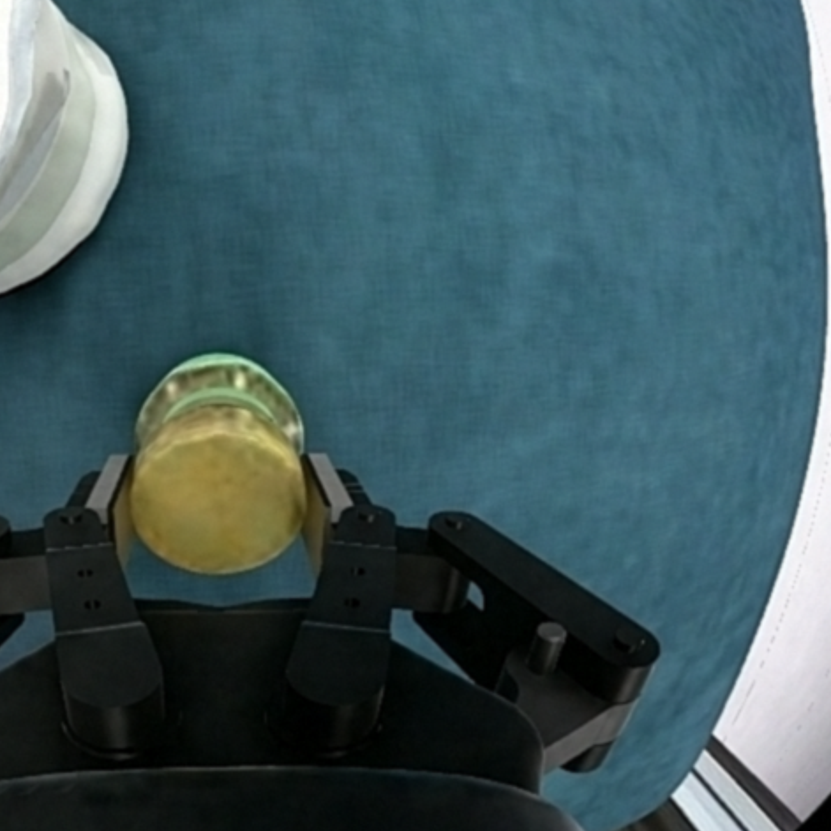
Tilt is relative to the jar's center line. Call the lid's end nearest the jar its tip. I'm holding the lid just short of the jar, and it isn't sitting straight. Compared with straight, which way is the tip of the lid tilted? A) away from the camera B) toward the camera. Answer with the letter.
B
